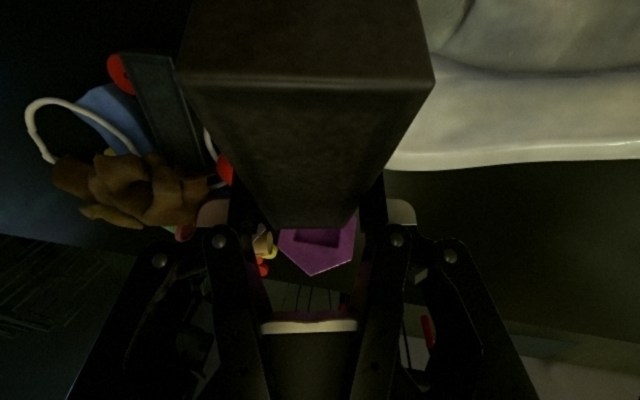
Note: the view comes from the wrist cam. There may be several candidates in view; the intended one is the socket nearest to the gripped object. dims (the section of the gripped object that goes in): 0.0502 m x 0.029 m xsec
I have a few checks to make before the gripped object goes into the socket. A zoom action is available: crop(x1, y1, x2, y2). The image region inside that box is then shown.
crop(140, 0, 480, 340)
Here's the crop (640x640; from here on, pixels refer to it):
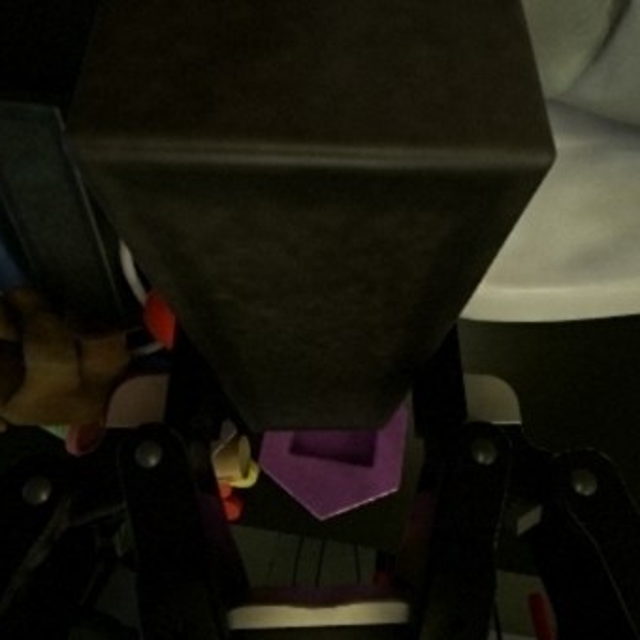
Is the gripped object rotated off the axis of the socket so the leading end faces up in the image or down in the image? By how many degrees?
up, 0.9°
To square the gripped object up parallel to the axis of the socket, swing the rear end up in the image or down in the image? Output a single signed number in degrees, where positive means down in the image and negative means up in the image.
-0.9
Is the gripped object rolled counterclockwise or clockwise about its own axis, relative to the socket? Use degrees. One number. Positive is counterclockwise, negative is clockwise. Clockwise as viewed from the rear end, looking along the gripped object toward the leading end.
10.5
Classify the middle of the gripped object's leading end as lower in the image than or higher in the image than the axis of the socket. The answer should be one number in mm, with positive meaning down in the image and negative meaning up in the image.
8.5
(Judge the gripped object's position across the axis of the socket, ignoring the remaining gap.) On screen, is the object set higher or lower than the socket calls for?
lower
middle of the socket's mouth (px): (335, 435)
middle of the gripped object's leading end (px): (318, 395)
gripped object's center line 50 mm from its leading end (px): (318, 339)
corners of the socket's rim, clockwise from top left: (297, 403), (380, 417), (374, 468), (287, 453)
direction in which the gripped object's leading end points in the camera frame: [-0.04, 0.34, 0.94]
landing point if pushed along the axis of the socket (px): (317, 448)
